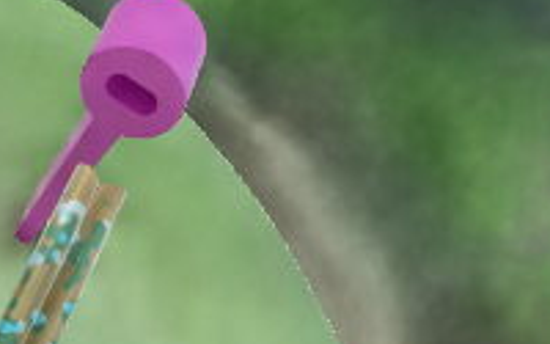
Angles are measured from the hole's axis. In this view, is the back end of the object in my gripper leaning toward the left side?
Yes
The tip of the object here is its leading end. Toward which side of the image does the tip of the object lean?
Right
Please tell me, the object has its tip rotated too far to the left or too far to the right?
Too far to the right.
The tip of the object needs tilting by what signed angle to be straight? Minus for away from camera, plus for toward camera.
-9.1°
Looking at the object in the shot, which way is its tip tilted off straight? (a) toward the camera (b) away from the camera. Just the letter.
a
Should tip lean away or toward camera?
away
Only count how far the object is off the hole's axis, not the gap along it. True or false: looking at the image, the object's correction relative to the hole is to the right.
False
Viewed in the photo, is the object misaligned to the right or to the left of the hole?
Right
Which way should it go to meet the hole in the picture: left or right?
Left
